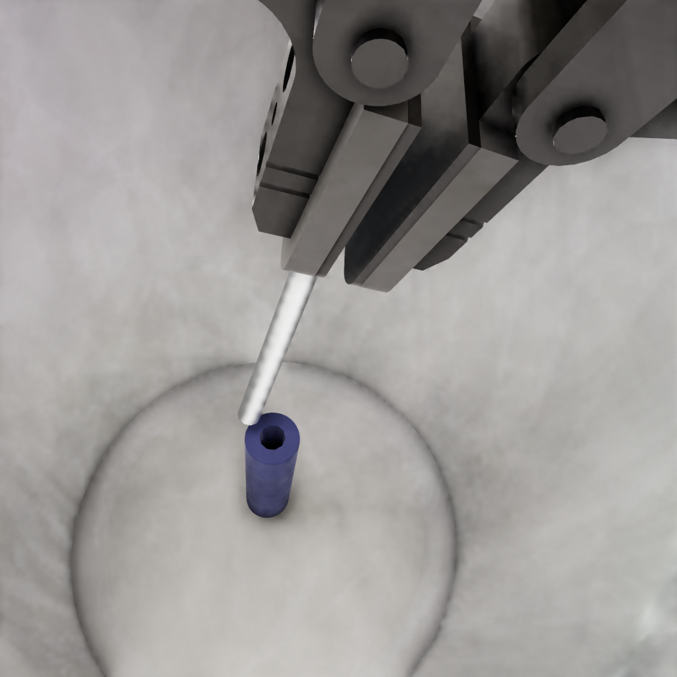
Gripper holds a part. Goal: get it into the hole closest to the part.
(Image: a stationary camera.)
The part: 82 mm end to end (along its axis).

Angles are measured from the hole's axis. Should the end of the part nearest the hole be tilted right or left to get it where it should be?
right
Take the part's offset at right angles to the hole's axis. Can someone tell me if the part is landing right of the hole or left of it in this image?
It's landing left of it.
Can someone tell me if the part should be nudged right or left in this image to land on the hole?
It should be nudged right.
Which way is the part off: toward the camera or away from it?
Away from the camera, 4.5 mm.
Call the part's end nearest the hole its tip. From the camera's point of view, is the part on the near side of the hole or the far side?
The far side.
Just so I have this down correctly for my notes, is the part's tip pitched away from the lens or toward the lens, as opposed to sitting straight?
Toward
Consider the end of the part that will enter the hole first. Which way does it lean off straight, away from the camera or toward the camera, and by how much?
Toward the camera, 15.8°
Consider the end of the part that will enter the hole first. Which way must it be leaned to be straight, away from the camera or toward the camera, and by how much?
Away from the camera, 15.8°
